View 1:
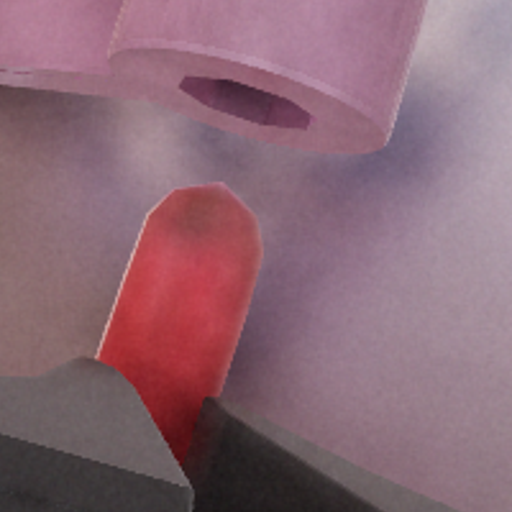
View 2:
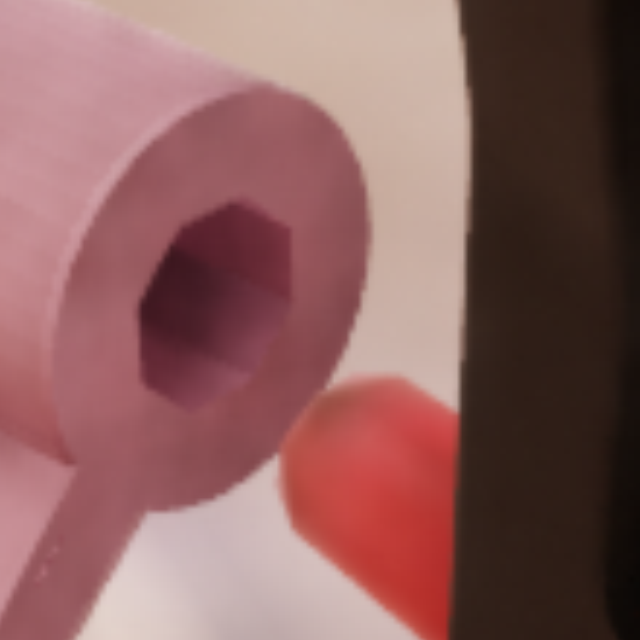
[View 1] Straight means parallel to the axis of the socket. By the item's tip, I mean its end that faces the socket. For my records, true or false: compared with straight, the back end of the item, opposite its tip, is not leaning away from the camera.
False

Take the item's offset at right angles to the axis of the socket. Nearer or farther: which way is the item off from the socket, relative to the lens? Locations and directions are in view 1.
Farther

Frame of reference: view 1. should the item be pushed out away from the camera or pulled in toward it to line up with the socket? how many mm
pulled in toward the camera, 4.0 mm

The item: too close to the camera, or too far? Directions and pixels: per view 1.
Too far
